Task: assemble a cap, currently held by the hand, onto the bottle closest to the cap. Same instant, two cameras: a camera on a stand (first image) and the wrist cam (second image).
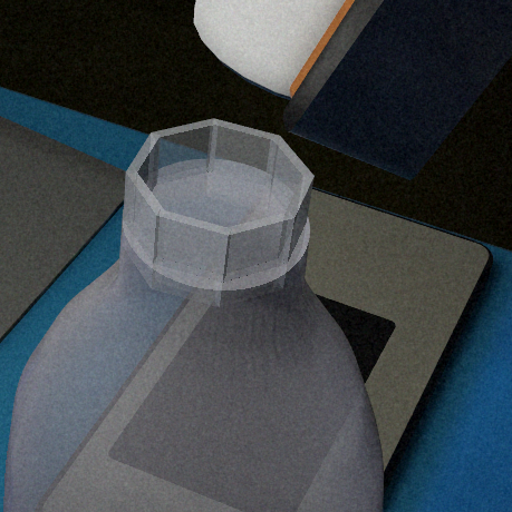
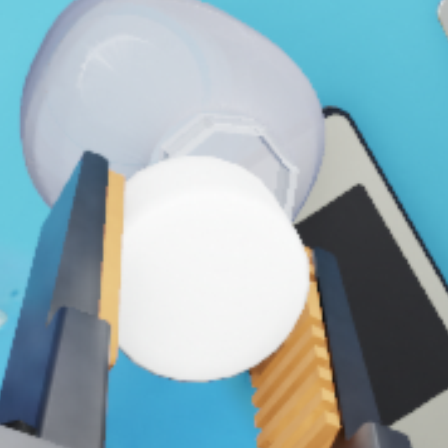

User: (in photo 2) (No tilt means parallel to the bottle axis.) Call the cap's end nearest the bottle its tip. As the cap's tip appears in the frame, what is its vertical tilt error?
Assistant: Tip tilted up

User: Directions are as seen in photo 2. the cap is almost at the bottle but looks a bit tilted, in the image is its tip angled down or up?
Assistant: its tip is angled up.

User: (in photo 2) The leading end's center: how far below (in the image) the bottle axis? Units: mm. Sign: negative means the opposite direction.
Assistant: 3.5
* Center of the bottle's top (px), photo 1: (220, 173)
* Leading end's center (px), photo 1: (319, 48)
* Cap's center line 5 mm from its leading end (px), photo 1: (331, 9)
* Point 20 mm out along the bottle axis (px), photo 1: (233, 41)
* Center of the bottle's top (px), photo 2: (231, 190)
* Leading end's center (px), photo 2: (188, 246)
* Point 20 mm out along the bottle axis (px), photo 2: (258, 215)
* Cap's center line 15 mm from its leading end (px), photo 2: (205, 290)
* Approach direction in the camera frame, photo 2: [-0.13, -0.25, 0.96]
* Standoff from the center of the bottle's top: 24.8 mm
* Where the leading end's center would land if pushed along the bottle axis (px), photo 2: (163, 212)
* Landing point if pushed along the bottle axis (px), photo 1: (295, 216)
